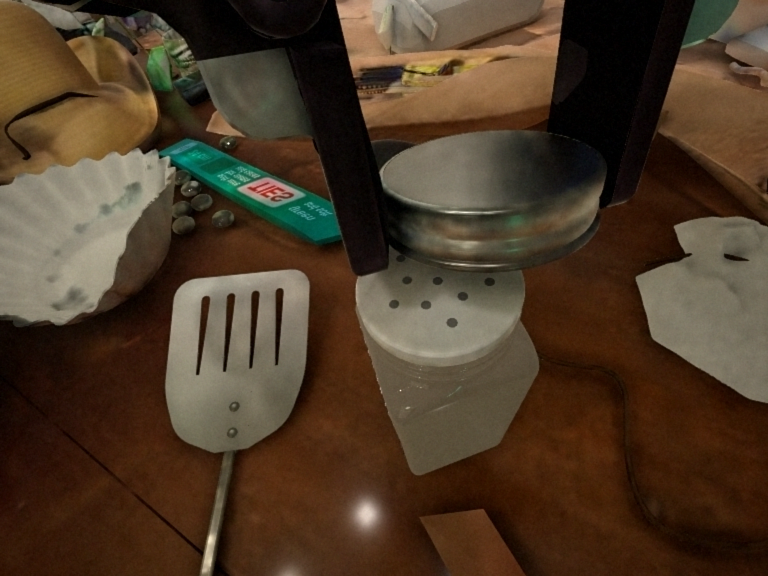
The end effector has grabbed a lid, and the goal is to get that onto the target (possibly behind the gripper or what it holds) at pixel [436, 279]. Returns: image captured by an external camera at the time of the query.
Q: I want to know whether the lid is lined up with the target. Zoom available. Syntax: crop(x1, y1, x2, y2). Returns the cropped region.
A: crop(280, 0, 680, 400)
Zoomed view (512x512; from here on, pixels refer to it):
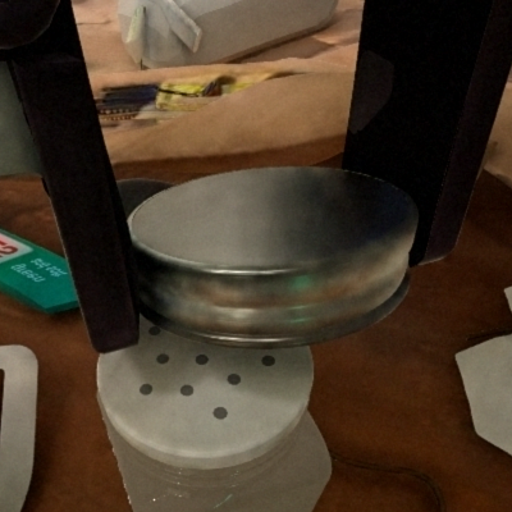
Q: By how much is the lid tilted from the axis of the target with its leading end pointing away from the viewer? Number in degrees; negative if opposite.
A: -14
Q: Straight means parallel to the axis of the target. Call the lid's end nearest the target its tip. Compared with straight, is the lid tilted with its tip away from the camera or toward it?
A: It's tilted with its tip toward the camera.
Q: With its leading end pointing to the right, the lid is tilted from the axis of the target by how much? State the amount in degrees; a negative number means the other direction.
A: 3
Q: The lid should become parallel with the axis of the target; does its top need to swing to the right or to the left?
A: Right
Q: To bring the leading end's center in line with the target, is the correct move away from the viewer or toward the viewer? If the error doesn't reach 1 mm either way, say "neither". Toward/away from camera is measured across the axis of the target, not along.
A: Toward
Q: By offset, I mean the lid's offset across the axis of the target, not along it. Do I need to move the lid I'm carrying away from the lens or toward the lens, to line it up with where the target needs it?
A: I need to move it toward the lens.
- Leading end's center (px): [257, 272]
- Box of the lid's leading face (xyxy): [128, 221, 409, 352]
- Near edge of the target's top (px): [192, 456]
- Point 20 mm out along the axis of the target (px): [197, 272]
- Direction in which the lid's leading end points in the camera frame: [0.15, 0.78, 0.61]
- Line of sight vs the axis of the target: 38 deg
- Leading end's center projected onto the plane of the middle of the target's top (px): [252, 318]
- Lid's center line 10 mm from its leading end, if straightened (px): [262, 222]
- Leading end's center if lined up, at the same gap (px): [198, 314]
